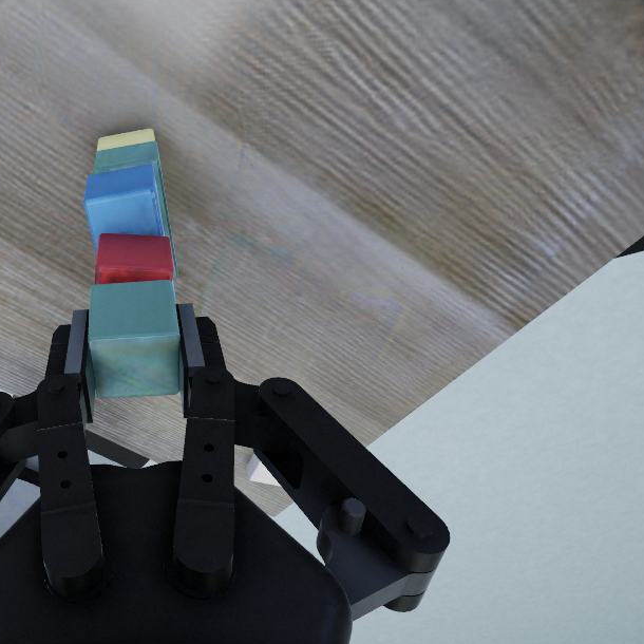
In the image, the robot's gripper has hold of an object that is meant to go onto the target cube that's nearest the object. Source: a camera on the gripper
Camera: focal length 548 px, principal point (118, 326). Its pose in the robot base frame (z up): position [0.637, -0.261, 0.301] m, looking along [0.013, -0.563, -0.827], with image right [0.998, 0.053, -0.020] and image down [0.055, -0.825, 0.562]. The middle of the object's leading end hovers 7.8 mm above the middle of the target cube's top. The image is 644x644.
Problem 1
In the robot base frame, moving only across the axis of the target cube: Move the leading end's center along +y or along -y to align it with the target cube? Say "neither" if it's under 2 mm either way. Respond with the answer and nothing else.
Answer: neither
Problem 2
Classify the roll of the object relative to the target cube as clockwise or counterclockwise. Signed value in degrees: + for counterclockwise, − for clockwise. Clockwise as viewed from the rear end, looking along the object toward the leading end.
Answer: 7
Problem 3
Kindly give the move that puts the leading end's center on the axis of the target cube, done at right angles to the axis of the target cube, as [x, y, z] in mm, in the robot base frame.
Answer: [-0.3, 0.3, 0.0]
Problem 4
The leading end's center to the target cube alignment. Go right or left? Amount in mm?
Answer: Left, 0.3 mm
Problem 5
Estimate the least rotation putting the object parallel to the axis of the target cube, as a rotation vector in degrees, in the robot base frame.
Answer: [-9, -2, 0]
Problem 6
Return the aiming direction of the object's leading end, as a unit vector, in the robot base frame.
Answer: [-0.03, 0.15, -0.99]
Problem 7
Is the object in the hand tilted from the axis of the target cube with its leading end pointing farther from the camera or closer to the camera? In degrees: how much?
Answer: Closer, 9°
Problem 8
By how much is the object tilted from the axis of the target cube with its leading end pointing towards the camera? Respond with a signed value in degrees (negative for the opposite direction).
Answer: 9
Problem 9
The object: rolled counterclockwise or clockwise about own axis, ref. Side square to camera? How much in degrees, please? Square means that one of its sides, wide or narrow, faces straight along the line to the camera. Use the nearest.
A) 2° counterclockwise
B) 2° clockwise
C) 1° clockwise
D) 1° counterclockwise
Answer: A
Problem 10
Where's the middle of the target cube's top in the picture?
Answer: (132, 301)
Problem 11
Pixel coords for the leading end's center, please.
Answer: (133, 312)
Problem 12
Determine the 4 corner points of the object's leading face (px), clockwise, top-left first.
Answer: (89, 282), (172, 277), (172, 339), (97, 343)
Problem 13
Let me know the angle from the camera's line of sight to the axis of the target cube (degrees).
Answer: 32°
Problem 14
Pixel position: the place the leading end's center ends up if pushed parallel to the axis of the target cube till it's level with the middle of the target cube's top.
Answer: (133, 301)
